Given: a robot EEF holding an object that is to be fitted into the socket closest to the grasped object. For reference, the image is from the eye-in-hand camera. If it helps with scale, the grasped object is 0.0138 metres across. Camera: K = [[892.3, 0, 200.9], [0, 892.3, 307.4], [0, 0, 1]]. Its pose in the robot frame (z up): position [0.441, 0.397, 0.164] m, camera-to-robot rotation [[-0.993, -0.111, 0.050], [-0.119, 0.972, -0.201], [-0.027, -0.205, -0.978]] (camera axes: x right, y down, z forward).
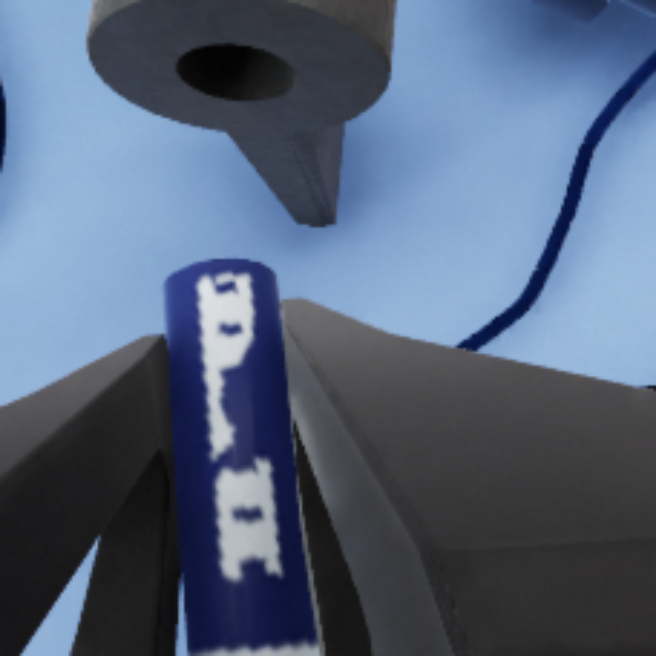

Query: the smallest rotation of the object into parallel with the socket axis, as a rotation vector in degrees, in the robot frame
[-10, 0, -12]
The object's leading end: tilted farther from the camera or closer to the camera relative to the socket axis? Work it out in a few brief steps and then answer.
If it were straight, the object would be seen about 76° from end-on
It's seen about 66° from end-on
Its rear end leans 76 - 66 = 10° closer to the camera, so its leading end points farther from the camera
So: Farther
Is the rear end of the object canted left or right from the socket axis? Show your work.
Leading end at (218, 273)
30 mm back along its center line: (242, 527)
If it were straight, that would be at (188, 528)
The difference has a component of 52.5 px right
At about 9.03 px/mm, that's 52.5 / 9.03 = 5.8 mm
Its rear end leans asin(5.8 / 30) = 11° that way, so its leading end points left
So: Right
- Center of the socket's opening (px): (236, 74)
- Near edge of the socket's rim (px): (239, 44)
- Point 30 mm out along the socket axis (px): (208, 307)
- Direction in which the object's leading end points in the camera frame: [-0.08, -0.93, 0.37]
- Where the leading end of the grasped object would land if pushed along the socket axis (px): (241, 78)
